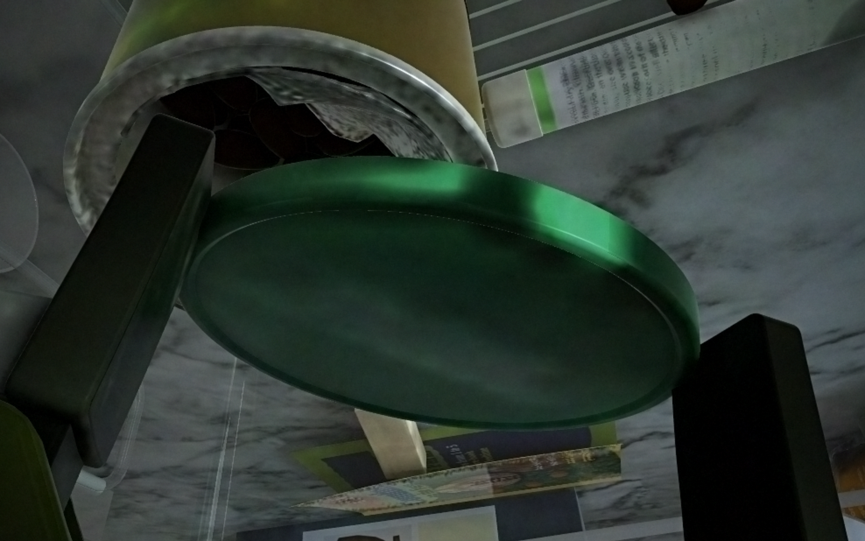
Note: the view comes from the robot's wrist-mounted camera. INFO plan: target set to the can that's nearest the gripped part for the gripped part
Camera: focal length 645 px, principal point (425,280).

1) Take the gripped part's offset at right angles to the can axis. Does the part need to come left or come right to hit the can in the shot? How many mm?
Left, 26.8 mm
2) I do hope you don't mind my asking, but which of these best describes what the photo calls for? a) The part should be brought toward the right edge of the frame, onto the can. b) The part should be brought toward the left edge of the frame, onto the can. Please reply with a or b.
b
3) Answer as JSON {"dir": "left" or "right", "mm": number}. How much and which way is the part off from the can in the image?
{"dir": "right", "mm": 26.8}
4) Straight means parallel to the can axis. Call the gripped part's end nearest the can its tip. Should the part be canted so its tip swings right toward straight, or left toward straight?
Left
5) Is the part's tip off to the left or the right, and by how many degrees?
The right, 11°
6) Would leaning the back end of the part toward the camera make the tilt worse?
No
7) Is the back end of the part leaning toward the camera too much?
No
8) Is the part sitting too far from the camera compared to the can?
No
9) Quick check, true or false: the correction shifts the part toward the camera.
False
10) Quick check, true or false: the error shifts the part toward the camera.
True
